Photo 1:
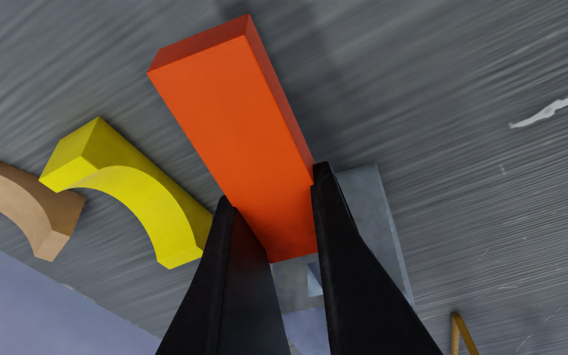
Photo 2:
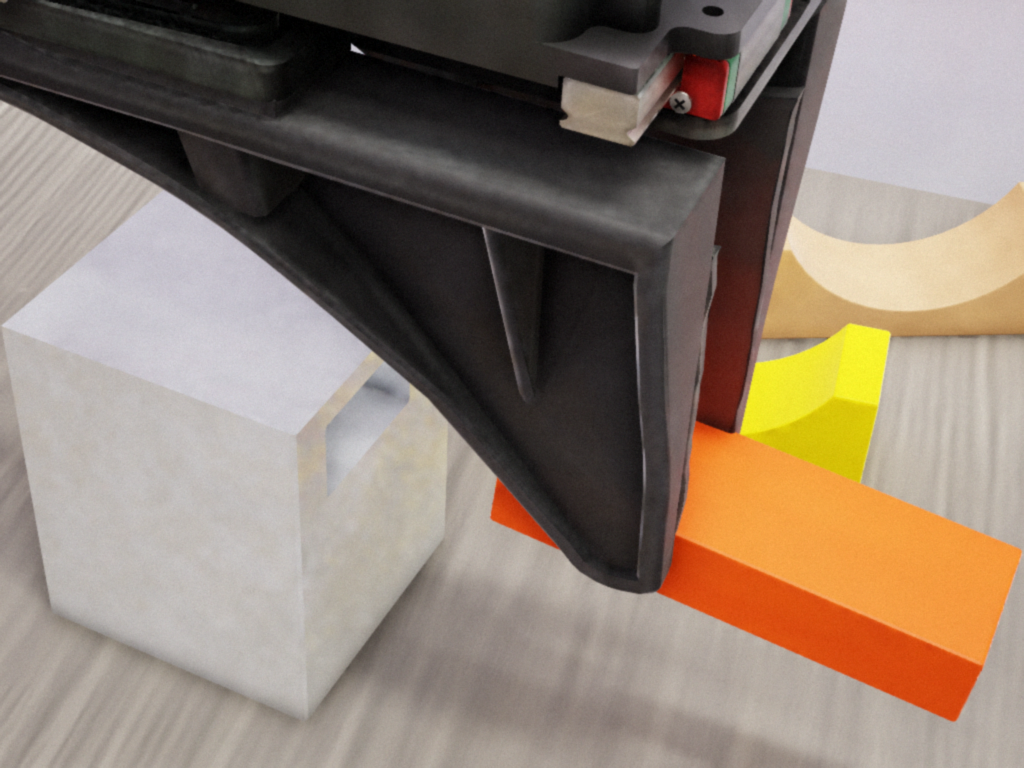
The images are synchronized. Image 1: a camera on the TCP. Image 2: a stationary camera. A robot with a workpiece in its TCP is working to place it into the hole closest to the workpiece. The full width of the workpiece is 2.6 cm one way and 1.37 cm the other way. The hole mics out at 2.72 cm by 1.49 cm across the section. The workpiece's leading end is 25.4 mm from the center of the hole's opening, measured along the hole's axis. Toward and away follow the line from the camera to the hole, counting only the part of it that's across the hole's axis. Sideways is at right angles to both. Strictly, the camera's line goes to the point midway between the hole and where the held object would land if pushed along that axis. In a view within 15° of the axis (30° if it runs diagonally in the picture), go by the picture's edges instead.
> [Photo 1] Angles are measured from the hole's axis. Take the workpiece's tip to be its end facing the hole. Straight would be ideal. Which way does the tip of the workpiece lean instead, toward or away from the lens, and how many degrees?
Toward the lens, 5.4°

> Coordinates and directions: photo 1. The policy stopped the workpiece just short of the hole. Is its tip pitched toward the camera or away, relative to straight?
Its tip is pitched toward the camera.

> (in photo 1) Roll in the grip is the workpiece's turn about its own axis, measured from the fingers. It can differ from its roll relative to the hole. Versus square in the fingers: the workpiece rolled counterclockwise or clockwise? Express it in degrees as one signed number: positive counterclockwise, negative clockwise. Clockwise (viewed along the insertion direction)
1.2

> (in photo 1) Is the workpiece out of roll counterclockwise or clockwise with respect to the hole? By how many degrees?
Counterclockwise, 0.6°
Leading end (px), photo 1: (304, 240)
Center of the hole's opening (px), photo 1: (341, 272)
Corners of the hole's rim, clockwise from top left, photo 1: (306, 263), (373, 249), (379, 283), (308, 297)
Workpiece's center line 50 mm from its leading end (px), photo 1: (244, 127)
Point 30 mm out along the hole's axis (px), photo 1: (318, 227)
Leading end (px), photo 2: (528, 439)
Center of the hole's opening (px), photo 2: (369, 413)
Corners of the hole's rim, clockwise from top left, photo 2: (410, 331), (409, 400), (327, 498), (325, 427)
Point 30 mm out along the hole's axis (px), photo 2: (537, 474)
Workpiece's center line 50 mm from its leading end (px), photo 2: (824, 564)
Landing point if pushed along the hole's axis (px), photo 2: (388, 389)
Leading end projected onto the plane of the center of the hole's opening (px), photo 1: (325, 277)

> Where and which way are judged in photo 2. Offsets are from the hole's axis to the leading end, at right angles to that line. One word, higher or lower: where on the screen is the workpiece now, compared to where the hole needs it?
higher
